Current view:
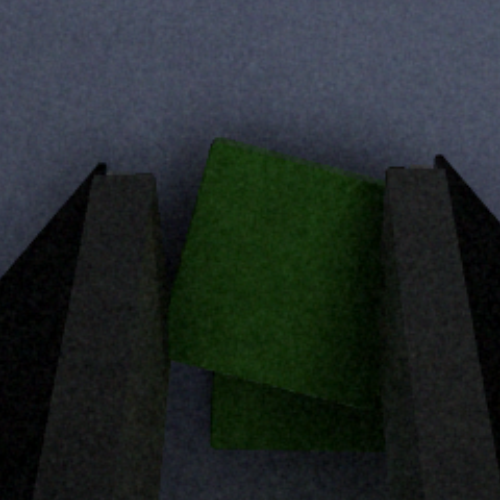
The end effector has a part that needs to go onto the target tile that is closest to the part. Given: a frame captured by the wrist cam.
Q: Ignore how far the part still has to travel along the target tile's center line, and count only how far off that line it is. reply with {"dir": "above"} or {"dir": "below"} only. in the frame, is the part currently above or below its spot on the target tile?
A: {"dir": "above"}
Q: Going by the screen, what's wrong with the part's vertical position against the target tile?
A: It's high
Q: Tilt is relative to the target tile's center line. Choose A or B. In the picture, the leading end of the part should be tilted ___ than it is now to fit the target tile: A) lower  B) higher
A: A
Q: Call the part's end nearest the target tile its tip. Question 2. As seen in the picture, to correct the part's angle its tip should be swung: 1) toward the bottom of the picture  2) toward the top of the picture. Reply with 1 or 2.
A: 1
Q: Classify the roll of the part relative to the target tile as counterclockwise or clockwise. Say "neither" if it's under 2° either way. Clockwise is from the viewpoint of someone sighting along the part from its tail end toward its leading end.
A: clockwise
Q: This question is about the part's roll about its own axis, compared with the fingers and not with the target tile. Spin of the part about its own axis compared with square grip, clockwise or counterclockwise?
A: clockwise
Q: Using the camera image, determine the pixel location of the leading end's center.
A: (294, 269)
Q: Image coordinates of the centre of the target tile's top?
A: (313, 348)
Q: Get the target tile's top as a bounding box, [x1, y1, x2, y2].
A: [207, 242, 417, 454]
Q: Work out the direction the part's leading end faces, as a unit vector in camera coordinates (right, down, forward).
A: [-0.02, -0.15, 0.99]
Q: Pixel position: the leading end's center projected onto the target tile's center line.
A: (320, 383)
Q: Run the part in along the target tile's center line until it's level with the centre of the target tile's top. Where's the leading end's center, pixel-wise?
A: (290, 248)
